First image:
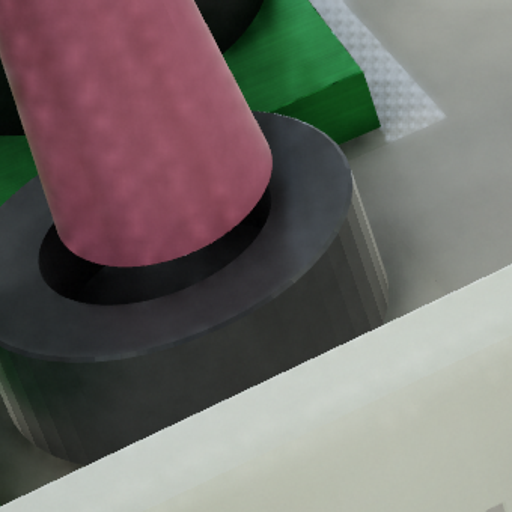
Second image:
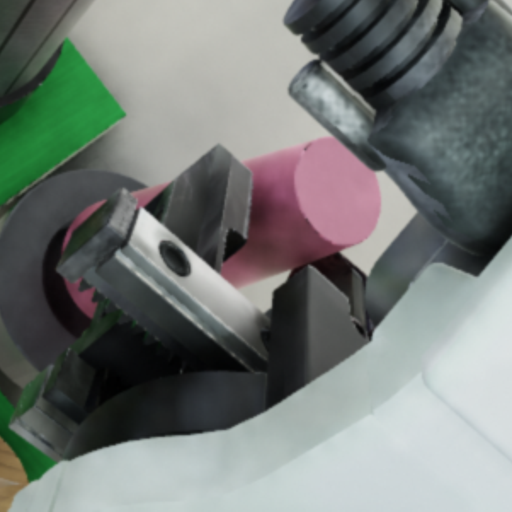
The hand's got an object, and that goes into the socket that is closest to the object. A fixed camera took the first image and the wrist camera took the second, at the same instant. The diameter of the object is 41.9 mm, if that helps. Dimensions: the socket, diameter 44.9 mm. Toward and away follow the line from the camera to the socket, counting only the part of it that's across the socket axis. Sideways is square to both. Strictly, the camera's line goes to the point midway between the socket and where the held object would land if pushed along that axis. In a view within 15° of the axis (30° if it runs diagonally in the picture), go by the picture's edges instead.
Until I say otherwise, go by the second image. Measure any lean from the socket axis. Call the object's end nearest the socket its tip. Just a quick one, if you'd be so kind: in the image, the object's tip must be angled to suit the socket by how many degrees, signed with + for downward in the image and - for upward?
+5°

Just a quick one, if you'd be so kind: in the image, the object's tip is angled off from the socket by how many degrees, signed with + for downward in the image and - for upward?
-5°

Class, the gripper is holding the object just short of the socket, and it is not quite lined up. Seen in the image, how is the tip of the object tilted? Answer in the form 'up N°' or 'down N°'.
up 5°

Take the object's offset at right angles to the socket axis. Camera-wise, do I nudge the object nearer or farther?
nearer

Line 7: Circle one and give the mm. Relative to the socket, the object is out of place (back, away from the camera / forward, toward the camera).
Back, away from the camera, 3.9 mm

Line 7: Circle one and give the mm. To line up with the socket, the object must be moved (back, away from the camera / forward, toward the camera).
Forward, toward the camera, 3.9 mm

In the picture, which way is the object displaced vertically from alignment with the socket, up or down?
Up

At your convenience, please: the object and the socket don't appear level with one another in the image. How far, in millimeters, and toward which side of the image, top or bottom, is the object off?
Toward the top, 2.1 mm

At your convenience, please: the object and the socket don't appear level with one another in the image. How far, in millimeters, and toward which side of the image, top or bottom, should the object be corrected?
Toward the bottom, 2.1 mm
